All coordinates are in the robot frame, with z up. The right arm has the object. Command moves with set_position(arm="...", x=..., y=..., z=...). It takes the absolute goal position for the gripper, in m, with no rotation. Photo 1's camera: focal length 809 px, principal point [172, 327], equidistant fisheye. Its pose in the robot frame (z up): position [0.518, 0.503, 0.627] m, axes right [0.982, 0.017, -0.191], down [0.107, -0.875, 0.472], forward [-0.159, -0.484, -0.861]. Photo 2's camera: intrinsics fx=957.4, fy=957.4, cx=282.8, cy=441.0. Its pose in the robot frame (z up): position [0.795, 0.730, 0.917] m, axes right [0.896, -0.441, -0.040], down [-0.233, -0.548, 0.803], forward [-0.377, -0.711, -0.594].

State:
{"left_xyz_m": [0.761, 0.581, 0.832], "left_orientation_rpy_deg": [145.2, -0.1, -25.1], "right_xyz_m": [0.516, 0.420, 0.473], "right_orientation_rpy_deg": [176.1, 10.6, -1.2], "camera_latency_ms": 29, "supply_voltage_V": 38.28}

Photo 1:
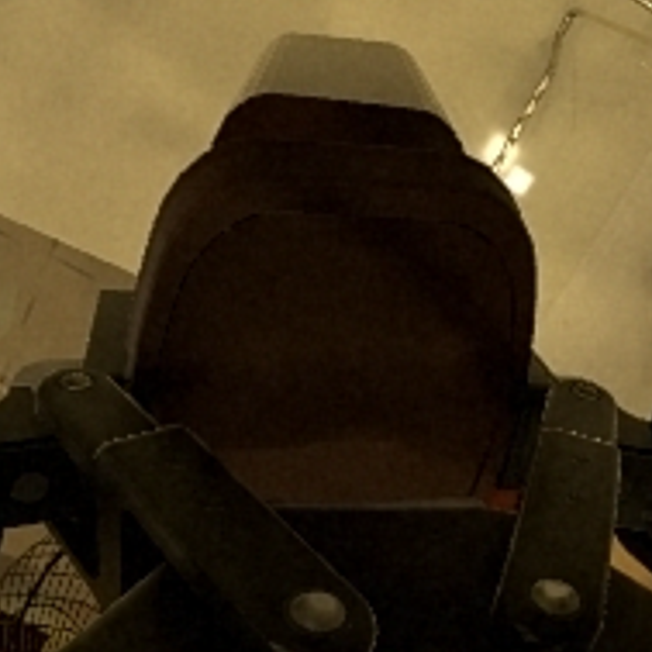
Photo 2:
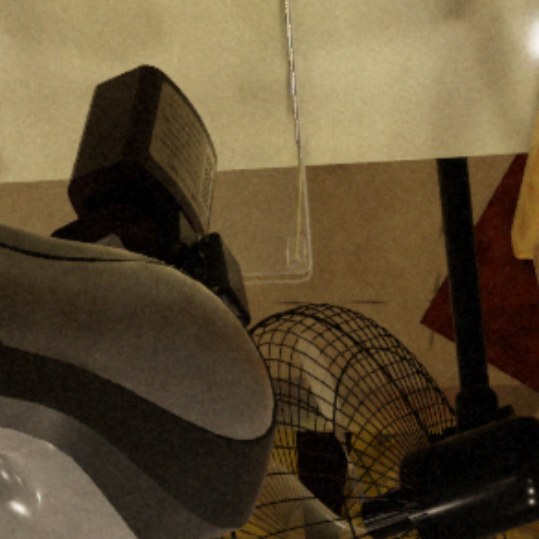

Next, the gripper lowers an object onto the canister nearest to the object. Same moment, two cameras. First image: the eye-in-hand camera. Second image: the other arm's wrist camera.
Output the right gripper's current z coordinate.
0.473
